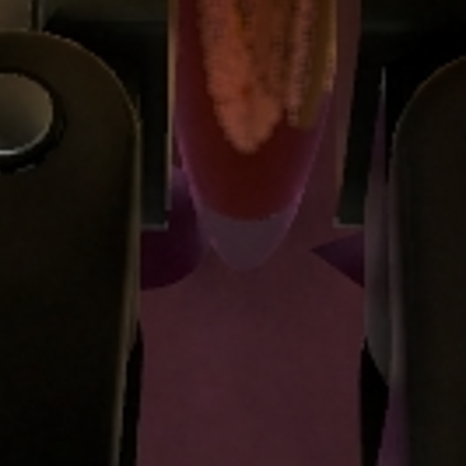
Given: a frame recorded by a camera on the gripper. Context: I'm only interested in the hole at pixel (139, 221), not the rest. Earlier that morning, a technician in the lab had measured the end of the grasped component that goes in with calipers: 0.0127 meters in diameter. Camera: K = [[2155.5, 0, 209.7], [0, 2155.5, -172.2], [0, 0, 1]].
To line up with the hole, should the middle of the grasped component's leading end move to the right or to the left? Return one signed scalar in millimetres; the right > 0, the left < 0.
-10
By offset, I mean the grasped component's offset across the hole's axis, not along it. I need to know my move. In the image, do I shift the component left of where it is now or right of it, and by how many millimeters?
Left of it, 10 mm
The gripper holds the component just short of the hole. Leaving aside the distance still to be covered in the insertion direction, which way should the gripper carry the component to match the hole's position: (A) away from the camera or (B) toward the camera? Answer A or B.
A
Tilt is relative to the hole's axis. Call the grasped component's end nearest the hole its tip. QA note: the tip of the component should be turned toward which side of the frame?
Left
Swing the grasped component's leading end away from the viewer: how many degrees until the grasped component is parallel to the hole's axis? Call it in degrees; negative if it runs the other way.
-1
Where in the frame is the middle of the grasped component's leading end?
(243, 252)
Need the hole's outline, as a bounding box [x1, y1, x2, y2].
[64, 156, 213, 289]
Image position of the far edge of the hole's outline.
(156, 158)
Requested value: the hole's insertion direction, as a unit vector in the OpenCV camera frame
[-0.12, 0.62, 0.78]
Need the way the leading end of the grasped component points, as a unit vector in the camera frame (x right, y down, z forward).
[-0.01, 0.62, 0.78]
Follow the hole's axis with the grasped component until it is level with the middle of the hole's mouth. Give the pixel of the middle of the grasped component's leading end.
(235, 278)
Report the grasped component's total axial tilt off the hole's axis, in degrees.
6 degrees
